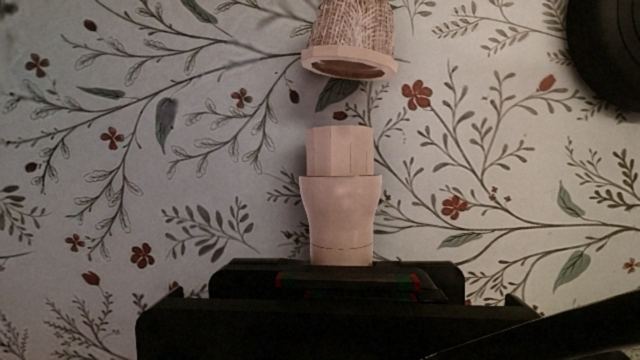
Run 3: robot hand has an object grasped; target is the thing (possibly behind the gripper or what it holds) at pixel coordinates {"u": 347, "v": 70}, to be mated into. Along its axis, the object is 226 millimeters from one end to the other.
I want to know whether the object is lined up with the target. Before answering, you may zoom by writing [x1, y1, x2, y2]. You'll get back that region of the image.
[180, 0, 520, 340]
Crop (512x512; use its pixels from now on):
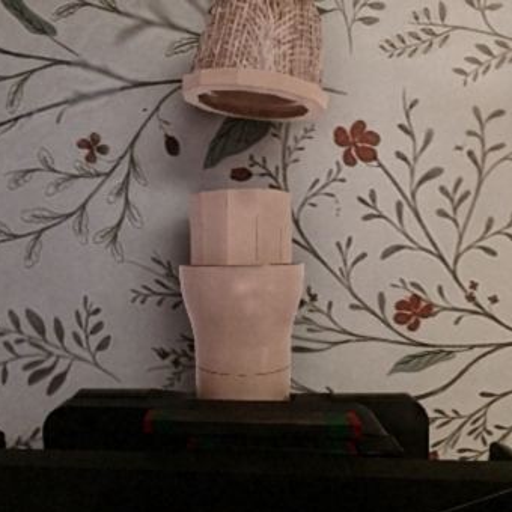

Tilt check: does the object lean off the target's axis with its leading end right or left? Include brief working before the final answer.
Leading end at (239, 196)
50 mm back along its center line: (242, 332)
If it were straight, that would be at (221, 327)
The difference has a component of 20.7 px right
At about 2.66 px/mm, that's 20.7 / 2.66 = 7.8 mm
Its tail end leans asin(7.8 / 50) = 9° that way, so its leading end points left
Final answer: left

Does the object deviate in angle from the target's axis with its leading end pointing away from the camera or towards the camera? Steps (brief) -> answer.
If it were straight, the object would be seen about 89° from end-on
It's seen about 82° from end-on
Its tail end leans 89 - 82 = 7° towards the camera, so its leading end points away from the camera
Final answer: away
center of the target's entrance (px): (252, 105)
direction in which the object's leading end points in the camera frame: [-0.02, -1.00, -0.04]
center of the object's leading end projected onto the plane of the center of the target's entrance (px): (252, 105)
